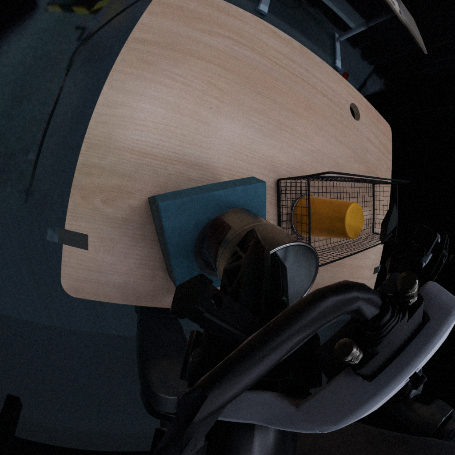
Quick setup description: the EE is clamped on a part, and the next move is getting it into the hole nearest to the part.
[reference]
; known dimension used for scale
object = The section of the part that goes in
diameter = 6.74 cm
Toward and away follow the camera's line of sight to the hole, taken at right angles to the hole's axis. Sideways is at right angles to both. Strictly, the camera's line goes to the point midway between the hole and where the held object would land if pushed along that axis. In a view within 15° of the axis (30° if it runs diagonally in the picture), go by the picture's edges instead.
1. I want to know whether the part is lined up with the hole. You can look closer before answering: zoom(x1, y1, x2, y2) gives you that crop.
zoom(150, 130, 310, 290)
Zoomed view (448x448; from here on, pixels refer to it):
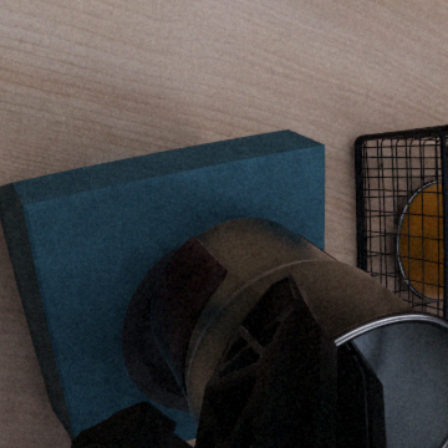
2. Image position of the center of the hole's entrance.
[222, 325]
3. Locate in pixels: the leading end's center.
[234, 297]
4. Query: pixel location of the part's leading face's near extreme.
[182, 241]
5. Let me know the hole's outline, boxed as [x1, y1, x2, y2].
[138, 245, 298, 398]
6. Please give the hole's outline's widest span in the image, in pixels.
175 px
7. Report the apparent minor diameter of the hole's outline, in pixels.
137 px
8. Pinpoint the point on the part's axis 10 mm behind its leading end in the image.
[246, 310]
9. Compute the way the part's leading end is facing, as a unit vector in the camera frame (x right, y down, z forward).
[-0.39, -0.43, 0.82]
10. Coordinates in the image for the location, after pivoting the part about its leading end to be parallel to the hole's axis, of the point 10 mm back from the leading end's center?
[247, 310]
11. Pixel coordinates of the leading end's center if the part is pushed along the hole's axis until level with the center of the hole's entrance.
[213, 277]
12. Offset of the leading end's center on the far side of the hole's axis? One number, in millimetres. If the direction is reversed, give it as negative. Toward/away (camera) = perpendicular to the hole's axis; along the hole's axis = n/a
-20.5
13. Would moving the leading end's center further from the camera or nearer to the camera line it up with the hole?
further
